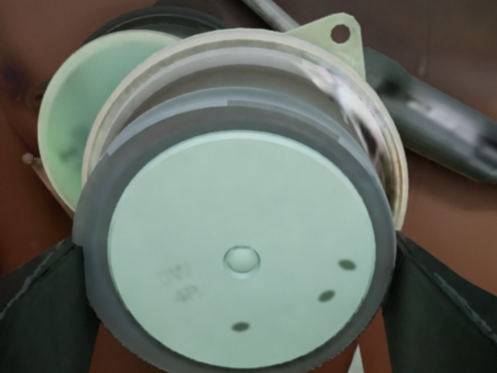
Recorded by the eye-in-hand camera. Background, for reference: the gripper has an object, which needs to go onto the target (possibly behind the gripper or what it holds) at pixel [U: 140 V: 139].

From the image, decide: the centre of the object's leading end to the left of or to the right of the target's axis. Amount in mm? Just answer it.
Right, 28.5 mm

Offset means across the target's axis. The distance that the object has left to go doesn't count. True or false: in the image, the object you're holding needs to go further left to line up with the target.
True

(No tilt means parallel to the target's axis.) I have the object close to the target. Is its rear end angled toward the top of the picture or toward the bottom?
Bottom

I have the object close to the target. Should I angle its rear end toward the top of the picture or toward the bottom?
Top

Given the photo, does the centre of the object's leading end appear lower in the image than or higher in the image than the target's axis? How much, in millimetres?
Lower, 10.2 mm

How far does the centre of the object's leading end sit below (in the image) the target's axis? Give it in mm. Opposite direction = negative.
10.2

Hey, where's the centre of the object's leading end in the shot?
(246, 189)

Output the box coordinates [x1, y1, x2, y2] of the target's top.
[37, 33, 244, 240]

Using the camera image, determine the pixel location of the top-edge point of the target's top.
(136, 30)

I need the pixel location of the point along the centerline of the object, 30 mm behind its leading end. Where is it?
(241, 247)

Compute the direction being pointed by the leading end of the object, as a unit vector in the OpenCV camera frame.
[-0.01, -0.42, 0.91]

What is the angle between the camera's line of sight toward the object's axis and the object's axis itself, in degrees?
23 degrees

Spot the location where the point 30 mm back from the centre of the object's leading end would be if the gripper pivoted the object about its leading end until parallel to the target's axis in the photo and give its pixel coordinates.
(239, 214)

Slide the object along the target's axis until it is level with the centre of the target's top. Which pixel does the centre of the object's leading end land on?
(249, 177)

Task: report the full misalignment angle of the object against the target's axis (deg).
13 degrees
